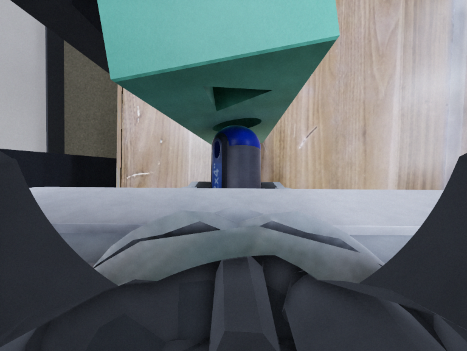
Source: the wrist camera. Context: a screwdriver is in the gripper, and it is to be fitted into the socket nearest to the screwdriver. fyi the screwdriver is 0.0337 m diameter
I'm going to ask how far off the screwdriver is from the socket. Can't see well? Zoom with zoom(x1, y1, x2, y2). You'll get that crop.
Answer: zoom(180, 90, 290, 200)
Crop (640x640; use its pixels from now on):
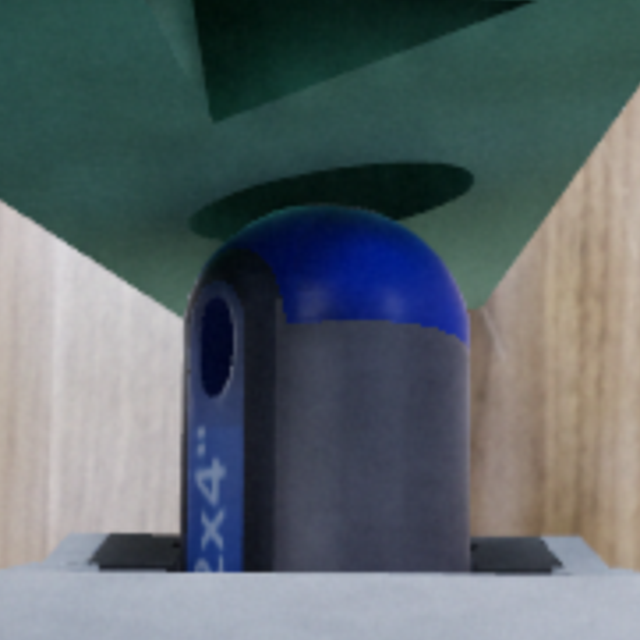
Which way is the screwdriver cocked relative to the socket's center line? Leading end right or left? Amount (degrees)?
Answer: right, 8.6°
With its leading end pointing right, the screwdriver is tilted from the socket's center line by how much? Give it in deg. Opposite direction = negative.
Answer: 8.6
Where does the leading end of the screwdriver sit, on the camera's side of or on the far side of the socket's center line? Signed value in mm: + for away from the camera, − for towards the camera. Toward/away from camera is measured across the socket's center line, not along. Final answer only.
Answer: -0.8
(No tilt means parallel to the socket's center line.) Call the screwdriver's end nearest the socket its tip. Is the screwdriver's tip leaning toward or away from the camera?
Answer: It's leaning away from the camera.
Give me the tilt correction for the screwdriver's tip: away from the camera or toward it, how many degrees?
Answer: Toward the camera, 7.7°
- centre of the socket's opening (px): [331, 206]
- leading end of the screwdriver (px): [326, 219]
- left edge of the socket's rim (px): [188, 229]
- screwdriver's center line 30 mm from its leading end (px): [325, 470]
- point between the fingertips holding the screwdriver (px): [323, 593]
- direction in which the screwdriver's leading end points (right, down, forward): [0.01, -1.00, 0.09]
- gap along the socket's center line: 1.6 mm
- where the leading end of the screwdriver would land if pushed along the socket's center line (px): [324, 205]
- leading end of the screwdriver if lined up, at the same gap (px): [333, 219]
